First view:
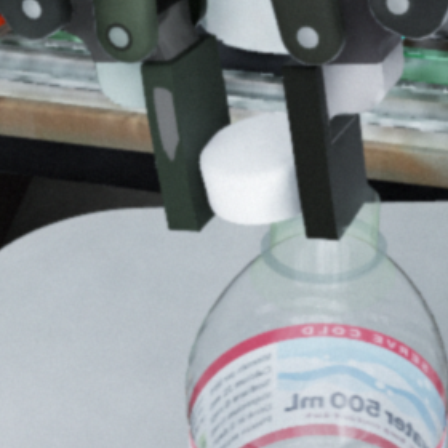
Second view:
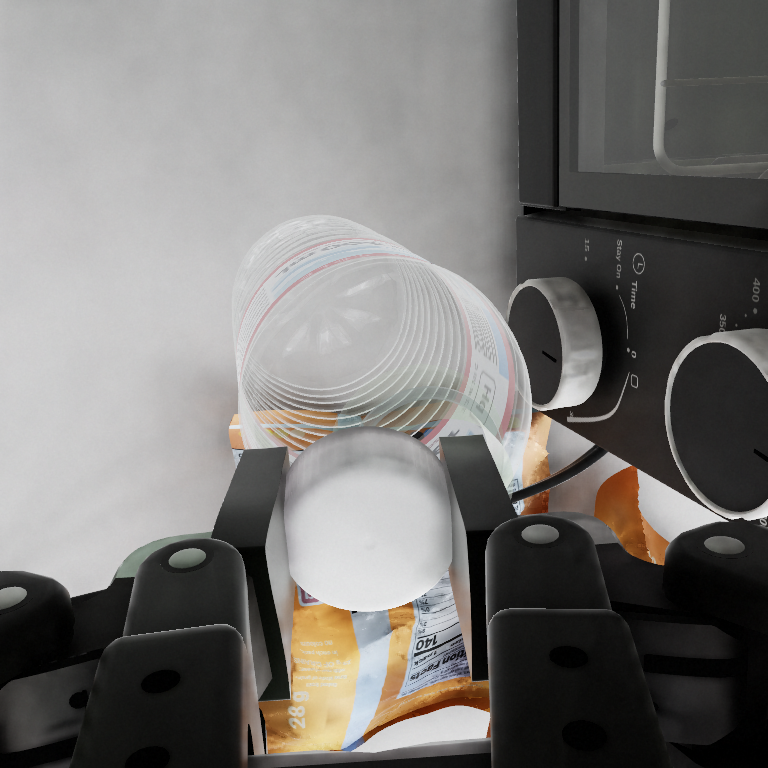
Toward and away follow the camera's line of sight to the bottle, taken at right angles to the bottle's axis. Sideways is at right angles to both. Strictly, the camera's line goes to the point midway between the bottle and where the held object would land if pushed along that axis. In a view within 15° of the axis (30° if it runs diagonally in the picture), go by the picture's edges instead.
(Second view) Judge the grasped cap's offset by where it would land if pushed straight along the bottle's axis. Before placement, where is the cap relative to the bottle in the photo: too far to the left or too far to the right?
It's too far to the left.
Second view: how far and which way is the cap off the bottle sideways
11.7 mm left
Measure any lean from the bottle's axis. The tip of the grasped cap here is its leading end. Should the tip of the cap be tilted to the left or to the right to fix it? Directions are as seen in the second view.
The tip should be tilted to the left.
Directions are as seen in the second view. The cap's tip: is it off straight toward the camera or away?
Toward, by 5°.
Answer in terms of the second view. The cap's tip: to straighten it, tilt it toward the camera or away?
Away, by 5°.
